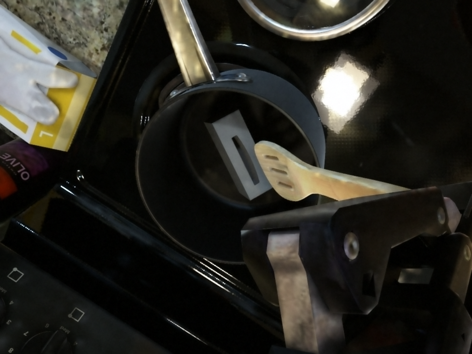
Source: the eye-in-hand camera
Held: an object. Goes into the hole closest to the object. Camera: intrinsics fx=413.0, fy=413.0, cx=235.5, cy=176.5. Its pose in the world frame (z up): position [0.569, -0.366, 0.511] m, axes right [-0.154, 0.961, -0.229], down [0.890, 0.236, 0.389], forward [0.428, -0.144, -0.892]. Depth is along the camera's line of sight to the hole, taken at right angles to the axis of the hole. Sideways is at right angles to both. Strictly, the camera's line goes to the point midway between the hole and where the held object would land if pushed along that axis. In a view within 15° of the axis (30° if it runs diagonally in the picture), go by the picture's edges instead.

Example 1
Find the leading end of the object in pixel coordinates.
[263, 165]
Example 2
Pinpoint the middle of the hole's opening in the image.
[246, 160]
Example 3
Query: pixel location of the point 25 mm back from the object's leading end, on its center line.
[271, 168]
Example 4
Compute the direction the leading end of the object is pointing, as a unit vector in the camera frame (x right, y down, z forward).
[-0.25, -0.13, 0.96]
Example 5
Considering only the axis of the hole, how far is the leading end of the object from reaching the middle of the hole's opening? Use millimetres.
Unclear at this size: about 0 to 26 mm. A closer look would help.
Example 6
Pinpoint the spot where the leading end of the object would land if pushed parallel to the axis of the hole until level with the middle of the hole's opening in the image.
[259, 164]
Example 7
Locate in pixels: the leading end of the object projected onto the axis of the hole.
[249, 161]
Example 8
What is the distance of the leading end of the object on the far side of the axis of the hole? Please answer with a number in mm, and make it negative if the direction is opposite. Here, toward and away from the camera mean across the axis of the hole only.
14.5
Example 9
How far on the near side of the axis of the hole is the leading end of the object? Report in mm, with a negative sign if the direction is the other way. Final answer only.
-14.5
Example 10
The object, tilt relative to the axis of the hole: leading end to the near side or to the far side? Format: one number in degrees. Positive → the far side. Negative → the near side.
1
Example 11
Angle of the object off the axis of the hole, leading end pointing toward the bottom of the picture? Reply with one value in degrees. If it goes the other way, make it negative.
1
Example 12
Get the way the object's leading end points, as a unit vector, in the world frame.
[0.33, -0.41, -0.85]
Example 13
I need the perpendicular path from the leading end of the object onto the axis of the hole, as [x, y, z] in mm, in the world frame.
[-3.2, -13.1, 5.3]
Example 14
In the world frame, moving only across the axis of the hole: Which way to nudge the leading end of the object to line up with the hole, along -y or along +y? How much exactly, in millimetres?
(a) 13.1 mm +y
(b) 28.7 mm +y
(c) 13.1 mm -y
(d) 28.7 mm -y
c
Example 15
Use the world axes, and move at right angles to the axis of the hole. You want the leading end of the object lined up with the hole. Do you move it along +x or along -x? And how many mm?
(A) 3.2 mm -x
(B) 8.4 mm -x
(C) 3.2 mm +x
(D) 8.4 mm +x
A
